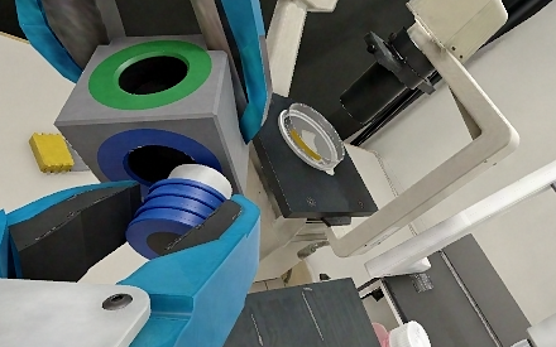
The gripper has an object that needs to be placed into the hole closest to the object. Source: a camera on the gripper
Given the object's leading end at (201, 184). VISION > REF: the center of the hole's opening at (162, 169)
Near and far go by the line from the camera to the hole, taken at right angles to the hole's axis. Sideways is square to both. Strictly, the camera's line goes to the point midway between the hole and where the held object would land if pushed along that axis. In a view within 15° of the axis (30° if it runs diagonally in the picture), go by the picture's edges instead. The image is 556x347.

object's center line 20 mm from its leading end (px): (188, 213)

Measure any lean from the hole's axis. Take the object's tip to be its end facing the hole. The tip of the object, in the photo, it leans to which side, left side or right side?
right

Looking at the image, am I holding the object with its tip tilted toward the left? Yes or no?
No

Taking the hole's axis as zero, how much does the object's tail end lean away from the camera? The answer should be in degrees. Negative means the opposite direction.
-1

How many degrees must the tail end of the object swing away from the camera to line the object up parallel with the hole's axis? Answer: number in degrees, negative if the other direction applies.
1
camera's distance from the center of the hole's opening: 21.8 cm

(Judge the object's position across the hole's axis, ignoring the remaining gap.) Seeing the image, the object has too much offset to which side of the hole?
The right

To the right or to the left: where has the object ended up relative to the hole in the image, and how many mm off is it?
To the right, 20 mm
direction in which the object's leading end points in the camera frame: [0.04, -0.70, 0.71]

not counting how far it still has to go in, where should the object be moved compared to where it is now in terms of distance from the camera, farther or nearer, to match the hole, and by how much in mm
nearer, 2 mm
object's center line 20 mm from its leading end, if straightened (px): (196, 215)
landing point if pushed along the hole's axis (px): (202, 178)
